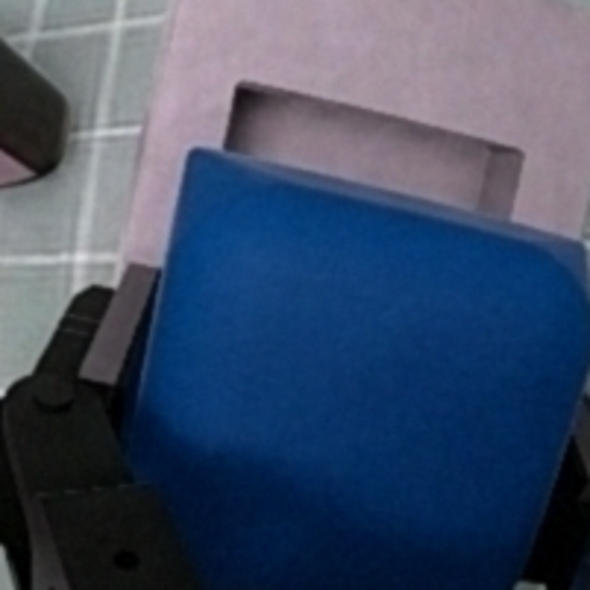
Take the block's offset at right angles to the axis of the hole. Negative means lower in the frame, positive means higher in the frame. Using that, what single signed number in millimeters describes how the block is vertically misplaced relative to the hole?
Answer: -10.9 mm

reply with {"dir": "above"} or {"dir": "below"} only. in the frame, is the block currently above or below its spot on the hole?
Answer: {"dir": "below"}

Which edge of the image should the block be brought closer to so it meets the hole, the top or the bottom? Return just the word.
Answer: top

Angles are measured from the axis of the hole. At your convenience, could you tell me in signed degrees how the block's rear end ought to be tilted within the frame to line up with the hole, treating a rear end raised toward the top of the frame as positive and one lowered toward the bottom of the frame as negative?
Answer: -2°

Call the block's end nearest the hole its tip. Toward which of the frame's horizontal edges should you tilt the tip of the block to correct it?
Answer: Toward the top edge

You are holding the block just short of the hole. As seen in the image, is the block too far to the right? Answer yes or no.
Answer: No

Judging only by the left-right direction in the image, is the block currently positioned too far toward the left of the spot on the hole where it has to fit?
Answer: Yes

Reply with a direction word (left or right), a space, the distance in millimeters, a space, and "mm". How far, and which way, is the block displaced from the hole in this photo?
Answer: left 12.3 mm

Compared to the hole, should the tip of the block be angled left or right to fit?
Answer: Left.

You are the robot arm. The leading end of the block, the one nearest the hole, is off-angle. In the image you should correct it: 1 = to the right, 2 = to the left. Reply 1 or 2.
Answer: 2

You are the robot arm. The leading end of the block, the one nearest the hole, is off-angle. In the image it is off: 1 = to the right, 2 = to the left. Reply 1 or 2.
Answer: 1
